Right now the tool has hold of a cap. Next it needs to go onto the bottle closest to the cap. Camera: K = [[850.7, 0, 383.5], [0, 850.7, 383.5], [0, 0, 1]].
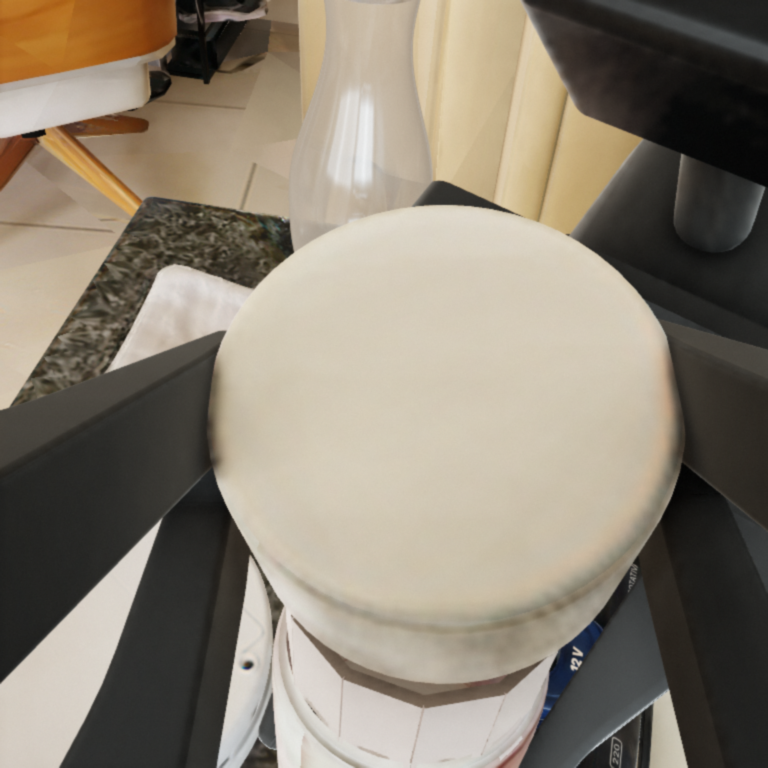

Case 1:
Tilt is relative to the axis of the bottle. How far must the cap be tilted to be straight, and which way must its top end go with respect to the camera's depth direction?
14 degrees, top end away from the camera

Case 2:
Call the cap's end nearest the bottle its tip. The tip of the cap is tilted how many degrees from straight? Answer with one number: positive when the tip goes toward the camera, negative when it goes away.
-14°

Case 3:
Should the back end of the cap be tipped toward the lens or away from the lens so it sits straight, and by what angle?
Away from the lens, 14°

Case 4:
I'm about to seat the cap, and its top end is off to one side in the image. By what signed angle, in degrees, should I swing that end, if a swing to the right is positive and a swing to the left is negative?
4°

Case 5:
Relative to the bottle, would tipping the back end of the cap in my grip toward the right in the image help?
Yes

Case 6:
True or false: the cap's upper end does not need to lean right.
false
